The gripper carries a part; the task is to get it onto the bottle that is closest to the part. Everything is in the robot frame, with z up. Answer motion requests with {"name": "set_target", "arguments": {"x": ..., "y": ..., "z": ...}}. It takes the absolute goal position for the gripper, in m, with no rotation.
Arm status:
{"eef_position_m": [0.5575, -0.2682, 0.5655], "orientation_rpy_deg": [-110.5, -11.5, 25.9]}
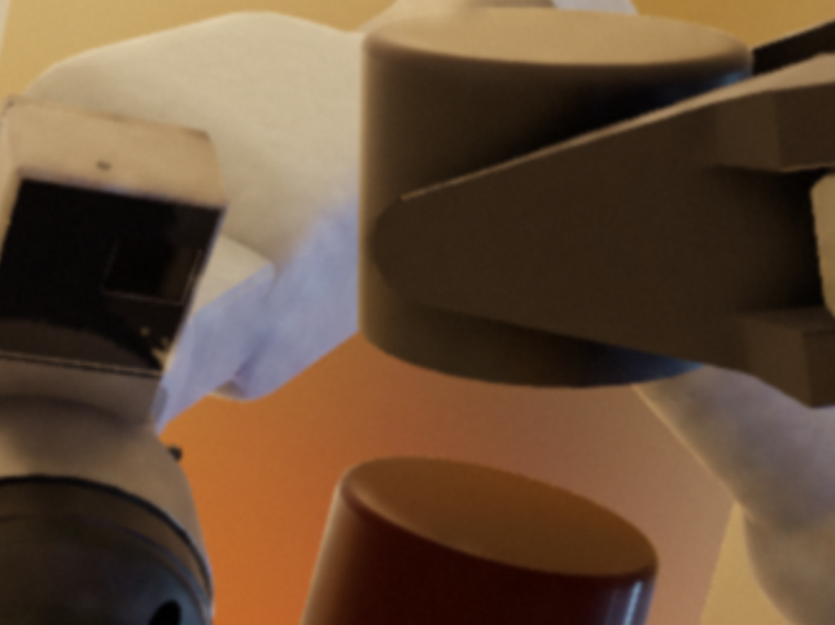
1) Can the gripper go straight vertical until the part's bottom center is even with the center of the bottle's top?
{"name": "set_target", "arguments": {"x": 0.5575, "y": -0.2682, "z": 0.5489}}
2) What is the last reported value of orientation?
[-110.5, -11.5, 25.9]
